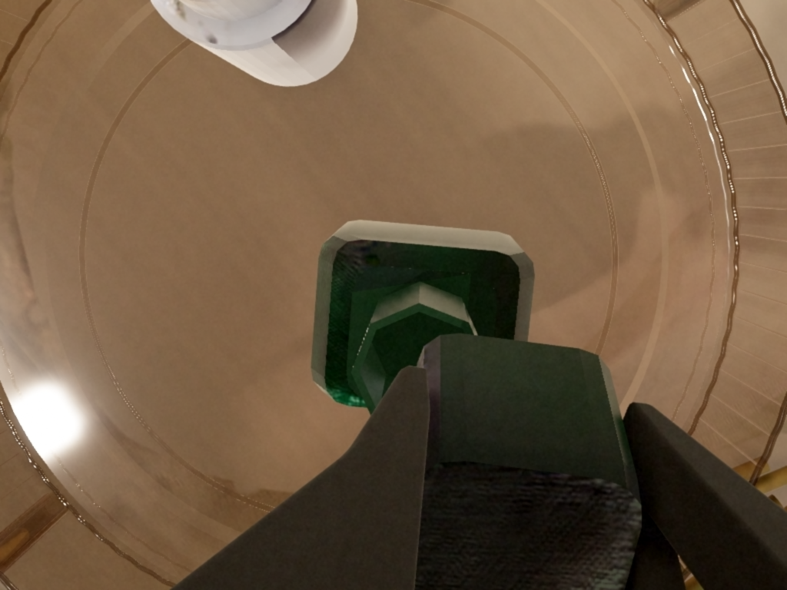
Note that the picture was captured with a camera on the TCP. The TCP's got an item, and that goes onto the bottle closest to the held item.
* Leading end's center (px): [505, 421]
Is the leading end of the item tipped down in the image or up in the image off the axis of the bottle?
Up
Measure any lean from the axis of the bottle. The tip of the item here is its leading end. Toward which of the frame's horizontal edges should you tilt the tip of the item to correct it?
Toward the bottom edge
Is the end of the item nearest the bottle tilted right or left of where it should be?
right
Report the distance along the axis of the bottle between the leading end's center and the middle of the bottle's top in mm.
Hard to tell from nearly end-on: about 4 to 19 mm. A side view would settle it.
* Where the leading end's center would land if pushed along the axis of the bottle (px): [498, 401]
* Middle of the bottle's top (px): [420, 371]
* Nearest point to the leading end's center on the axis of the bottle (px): [419, 388]
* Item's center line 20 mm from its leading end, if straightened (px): [519, 464]
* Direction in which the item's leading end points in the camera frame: [0.08, -0.39, 0.92]
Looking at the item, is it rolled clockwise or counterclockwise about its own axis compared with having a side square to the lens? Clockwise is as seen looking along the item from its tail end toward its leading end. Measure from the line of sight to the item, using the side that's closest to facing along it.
Clockwise
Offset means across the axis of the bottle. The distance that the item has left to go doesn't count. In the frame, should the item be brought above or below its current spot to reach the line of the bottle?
Above
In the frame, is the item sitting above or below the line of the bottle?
Below
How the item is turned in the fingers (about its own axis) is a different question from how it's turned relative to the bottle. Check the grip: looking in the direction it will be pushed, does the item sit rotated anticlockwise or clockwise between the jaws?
It sits rotated anticlockwise between the jaws.
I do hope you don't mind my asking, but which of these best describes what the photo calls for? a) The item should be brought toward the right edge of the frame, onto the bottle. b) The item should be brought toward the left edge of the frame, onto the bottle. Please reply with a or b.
b
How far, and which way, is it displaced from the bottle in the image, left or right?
13.6 mm right
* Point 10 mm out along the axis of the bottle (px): [419, 385]
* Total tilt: 15°
